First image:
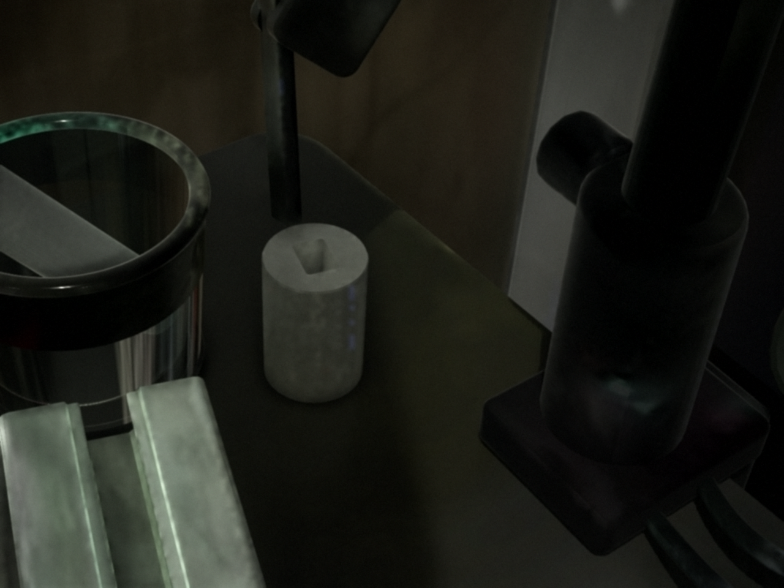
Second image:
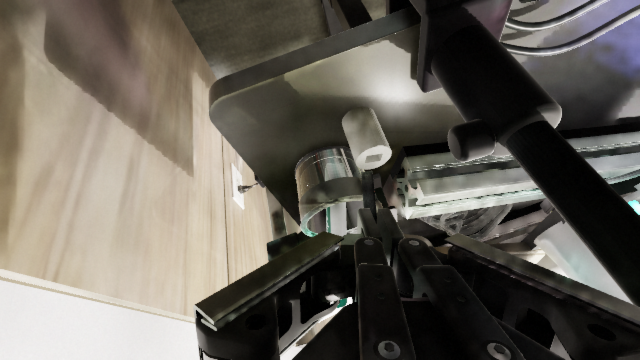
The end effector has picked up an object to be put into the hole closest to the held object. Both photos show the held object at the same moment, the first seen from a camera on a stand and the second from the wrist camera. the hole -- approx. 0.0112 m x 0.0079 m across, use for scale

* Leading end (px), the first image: (286, 220)
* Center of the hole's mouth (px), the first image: (315, 256)
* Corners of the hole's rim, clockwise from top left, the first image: (291, 245), (323, 238), (339, 267), (307, 275)
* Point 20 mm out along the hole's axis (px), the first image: (316, 187)
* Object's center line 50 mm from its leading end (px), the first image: (274, 6)
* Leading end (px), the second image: (367, 172)
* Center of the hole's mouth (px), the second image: (373, 158)
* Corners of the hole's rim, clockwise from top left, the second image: (366, 155), (382, 153), (380, 160), (364, 163)
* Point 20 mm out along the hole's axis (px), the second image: (383, 183)
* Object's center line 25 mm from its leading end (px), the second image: (369, 205)
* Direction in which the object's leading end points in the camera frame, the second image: [0.03, -0.81, 0.58]
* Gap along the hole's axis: 7 mm
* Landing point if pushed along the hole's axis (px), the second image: (363, 164)
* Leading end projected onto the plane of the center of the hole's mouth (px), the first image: (286, 244)
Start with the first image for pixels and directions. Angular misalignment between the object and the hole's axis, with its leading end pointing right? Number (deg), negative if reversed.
+3
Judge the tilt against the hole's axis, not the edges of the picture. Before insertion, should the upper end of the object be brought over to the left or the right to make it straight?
right
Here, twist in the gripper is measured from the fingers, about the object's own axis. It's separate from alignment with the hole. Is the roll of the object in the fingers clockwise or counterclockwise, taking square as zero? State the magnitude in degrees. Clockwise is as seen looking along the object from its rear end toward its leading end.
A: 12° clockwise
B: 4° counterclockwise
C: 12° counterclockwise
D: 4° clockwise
C
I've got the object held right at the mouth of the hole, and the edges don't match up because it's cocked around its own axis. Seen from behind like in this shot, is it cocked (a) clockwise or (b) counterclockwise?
b
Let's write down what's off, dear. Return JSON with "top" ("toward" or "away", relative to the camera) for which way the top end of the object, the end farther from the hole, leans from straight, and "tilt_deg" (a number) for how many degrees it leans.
{"top": "away", "tilt_deg": 14}
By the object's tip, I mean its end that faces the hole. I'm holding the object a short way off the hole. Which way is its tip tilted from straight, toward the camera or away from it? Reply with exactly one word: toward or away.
toward
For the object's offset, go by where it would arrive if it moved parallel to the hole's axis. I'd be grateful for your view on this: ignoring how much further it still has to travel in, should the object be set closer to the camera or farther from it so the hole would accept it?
closer
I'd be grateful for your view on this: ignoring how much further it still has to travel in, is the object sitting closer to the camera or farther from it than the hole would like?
farther
